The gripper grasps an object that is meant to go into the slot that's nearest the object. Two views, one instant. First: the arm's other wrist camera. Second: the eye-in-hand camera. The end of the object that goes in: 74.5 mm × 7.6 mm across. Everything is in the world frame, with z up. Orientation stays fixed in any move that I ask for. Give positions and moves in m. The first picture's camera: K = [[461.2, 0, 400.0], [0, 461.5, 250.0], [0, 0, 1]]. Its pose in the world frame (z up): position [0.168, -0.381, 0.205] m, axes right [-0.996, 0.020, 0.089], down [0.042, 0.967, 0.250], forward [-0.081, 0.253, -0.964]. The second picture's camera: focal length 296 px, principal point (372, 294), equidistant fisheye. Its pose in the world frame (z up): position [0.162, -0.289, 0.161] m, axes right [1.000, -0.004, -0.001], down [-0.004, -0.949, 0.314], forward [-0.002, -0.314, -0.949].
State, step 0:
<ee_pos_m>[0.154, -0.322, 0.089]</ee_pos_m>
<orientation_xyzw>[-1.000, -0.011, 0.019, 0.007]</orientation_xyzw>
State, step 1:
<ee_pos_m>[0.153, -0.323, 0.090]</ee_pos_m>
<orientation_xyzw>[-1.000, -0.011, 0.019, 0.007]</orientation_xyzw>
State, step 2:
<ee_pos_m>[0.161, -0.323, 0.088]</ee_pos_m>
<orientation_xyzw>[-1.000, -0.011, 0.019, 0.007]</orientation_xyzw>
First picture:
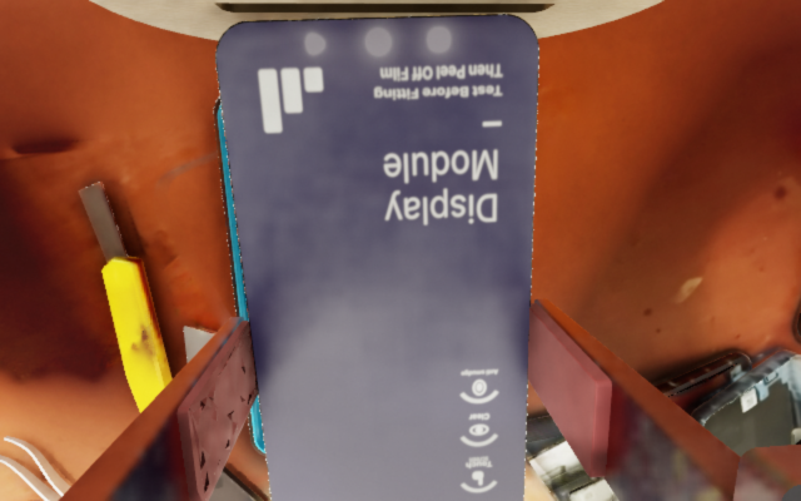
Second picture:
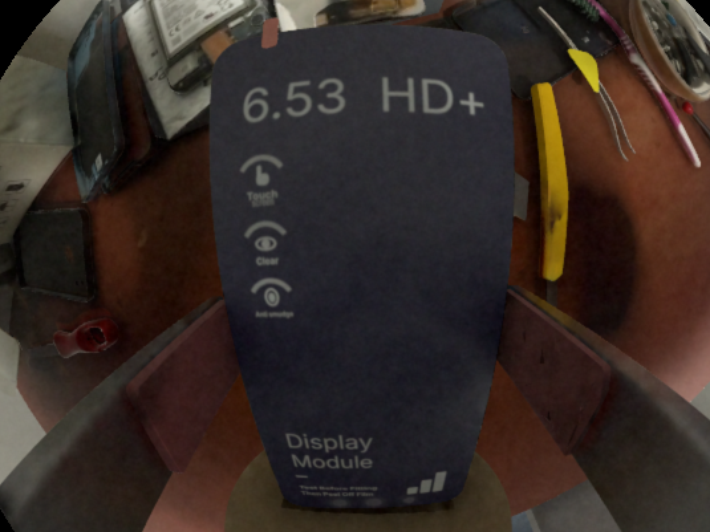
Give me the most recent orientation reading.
[-1.000, -0.011, 0.019, 0.007]
